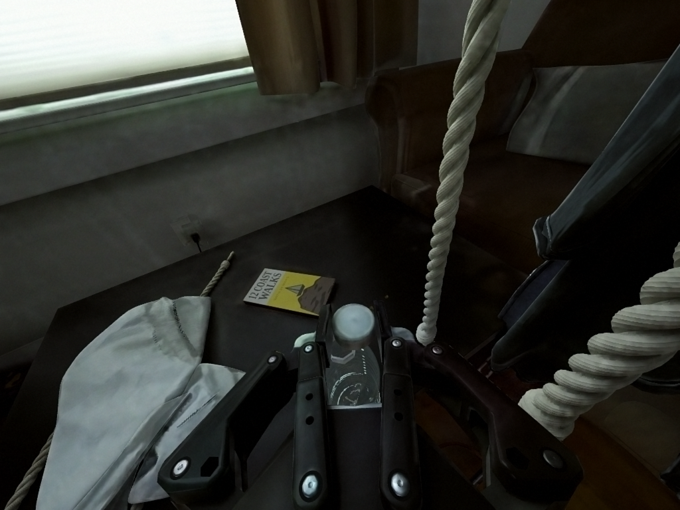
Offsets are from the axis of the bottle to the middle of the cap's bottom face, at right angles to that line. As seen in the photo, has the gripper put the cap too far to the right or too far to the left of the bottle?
It has put it too far to the right.

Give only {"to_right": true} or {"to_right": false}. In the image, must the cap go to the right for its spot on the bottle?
{"to_right": false}

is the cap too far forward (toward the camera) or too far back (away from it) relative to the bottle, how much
too far forward, 5 mm

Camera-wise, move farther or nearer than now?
Farther

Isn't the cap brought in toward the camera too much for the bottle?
Yes
